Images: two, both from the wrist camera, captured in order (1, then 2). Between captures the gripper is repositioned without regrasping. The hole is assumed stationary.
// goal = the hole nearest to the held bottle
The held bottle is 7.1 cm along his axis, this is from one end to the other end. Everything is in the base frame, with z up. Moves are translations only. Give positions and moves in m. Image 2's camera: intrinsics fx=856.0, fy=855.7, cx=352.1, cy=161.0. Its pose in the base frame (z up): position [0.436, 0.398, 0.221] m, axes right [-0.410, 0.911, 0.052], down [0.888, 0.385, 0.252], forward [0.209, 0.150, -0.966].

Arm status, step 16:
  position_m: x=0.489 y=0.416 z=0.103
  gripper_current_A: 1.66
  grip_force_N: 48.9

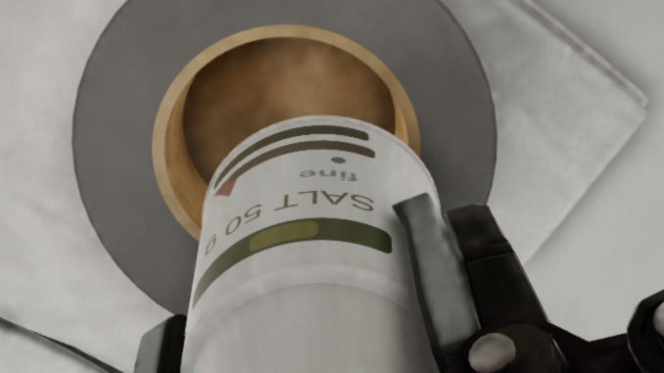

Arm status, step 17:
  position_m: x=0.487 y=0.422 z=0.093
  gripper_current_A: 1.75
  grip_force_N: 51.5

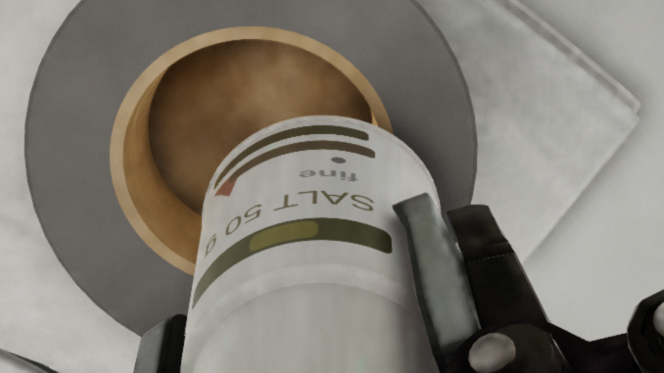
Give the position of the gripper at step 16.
x=0.489 y=0.416 z=0.103

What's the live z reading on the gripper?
0.093 m

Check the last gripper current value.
1.75 A

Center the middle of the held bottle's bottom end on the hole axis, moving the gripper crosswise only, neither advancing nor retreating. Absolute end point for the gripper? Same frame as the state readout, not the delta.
x=0.483 y=0.406 z=0.093
